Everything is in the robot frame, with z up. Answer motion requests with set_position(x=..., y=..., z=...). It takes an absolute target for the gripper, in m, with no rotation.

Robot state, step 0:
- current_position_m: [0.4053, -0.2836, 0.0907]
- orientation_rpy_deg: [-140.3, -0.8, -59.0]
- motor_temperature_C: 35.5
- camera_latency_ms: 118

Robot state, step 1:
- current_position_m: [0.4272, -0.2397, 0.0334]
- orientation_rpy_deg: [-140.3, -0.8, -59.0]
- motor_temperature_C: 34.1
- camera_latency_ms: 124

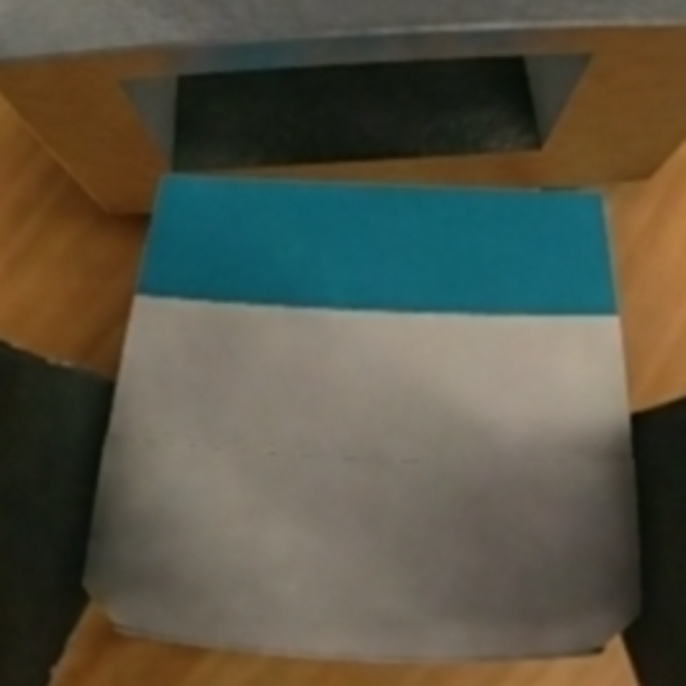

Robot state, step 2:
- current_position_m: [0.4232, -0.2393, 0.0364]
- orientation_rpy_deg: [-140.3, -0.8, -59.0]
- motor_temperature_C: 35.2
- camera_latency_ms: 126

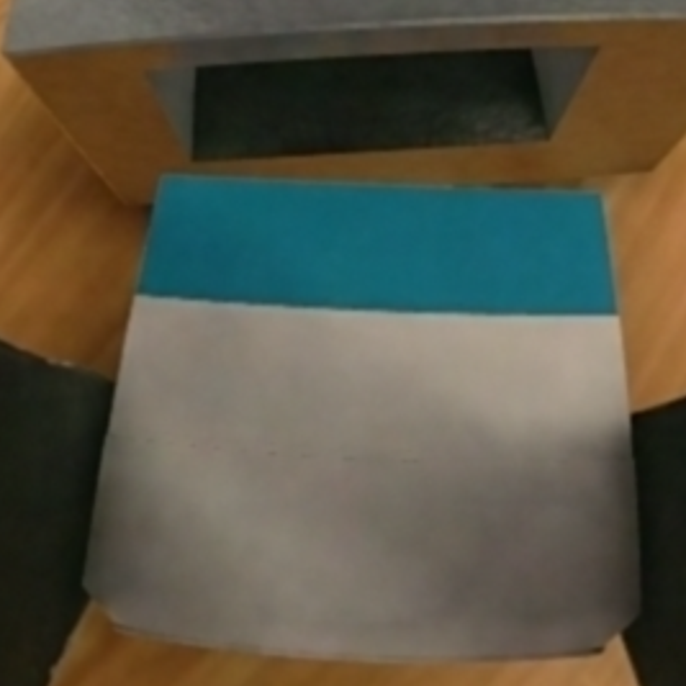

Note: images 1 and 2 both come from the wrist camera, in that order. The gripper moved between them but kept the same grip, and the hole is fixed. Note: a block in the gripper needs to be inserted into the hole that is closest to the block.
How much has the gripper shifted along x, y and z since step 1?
[-0.0040, 0.0004, 0.0030]
